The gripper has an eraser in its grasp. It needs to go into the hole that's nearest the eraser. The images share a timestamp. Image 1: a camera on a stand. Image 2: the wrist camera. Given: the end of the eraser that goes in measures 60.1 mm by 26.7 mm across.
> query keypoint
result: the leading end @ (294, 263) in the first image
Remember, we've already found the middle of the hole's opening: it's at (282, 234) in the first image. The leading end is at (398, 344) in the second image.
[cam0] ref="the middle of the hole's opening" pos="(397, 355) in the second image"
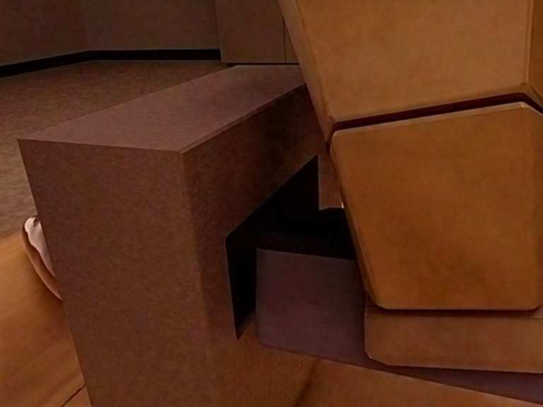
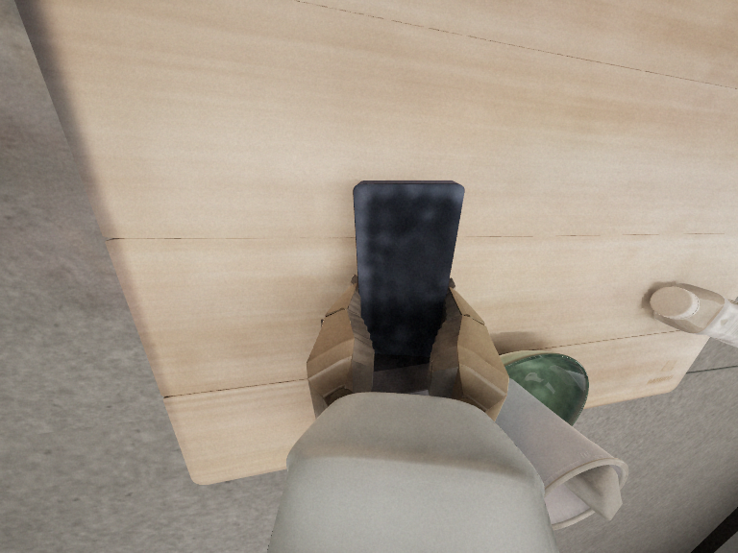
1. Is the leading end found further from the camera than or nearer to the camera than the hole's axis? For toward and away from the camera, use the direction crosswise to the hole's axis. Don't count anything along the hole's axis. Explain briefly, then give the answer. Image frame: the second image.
The second image: leading end at (398, 344), hole at (397, 355)
The first image: leading end at (294, 263), hole at (282, 234)
Let g be the gap along the axis, d the offset away from the second image's camera, and s the offset to the right in the second image
s ≈ -0.3 mm
In the second image it looks 8.2 mm out along the axis: 0.77 g + 0.64 d = 8.2
In the first image it looks 7.7 mm across the axis (down is positive): 0.99 d + 0.14 s = 7.7
Solving: g = 4.1 mm, d = 7.8 mm
Answer: further
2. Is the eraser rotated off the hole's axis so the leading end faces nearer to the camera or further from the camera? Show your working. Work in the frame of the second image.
Leading end at (398, 344)
50 mm back along its center line: (401, 292)
If it were straight, that would be at (402, 291)
The difference has a component of 1.3 px nearer to the camera
At about 0.58 px/mm, that's 1.3 / 0.58 = 2.2 mm
Its back end leans asin(2.2 / 50) = 3° that way, so its leading end points further from the camera
Answer: further
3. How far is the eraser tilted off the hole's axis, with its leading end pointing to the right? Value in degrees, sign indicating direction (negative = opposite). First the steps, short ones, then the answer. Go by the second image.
Leading end at (398, 344)
50 mm back along its center line: (401, 292)
If it were straight, that would be at (402, 291)
The difference has a component of 0.8 px to the left
At about 1.33 px/mm, that's 0.8 / 1.33 = 0.6 mm
Its back end leans asin(0.6 / 50) = 1° that way, so its leading end points to the right
Answer: 1
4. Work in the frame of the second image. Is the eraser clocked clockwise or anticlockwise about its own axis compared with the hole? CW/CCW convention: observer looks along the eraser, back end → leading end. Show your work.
Across its leading end, its midline runs from (365, 343) to (432, 346)
Matched to the hole, that would run from (365, 350) to (429, 339)
So it's rolled about 18° clockwise
Answer: clockwise
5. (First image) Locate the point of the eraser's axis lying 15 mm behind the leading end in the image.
(346, 269)
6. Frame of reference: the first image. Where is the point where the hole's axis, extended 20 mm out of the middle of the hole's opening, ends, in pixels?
(351, 244)
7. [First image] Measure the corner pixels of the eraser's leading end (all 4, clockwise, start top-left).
(253, 230), (325, 207), (322, 285), (250, 343)
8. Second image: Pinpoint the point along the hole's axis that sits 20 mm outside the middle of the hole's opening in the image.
(399, 334)
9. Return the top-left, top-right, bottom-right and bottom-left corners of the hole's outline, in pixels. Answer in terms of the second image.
(357, 349), (425, 339), (440, 361), (364, 373)
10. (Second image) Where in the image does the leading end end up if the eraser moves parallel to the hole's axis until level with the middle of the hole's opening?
(398, 348)
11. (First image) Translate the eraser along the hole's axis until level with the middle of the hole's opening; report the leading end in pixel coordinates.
(280, 261)
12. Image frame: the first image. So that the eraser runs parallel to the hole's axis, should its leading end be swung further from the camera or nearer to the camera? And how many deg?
0°
